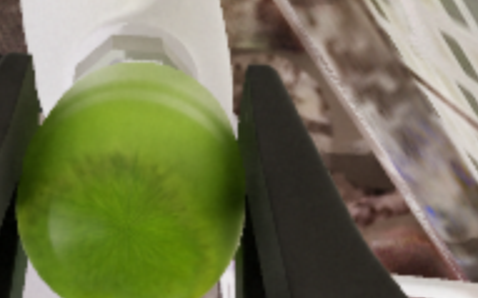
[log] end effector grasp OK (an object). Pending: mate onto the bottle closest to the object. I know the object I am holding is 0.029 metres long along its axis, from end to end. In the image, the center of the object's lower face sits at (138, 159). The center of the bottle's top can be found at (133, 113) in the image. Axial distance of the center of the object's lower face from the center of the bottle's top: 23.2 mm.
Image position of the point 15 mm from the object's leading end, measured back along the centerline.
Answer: (133, 191)
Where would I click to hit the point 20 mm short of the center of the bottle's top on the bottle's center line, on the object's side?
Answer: (135, 153)
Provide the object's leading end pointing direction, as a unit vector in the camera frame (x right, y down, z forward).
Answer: [0.04, -0.18, 0.98]
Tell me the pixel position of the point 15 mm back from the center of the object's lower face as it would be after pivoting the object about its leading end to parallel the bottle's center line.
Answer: (139, 200)
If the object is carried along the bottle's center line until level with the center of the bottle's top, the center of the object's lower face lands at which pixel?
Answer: (136, 111)
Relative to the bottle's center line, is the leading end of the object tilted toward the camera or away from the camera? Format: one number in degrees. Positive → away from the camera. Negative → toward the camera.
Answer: 4
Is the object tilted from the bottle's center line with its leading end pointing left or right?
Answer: right
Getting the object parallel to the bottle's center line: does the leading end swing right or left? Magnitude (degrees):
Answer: left, 3 deg
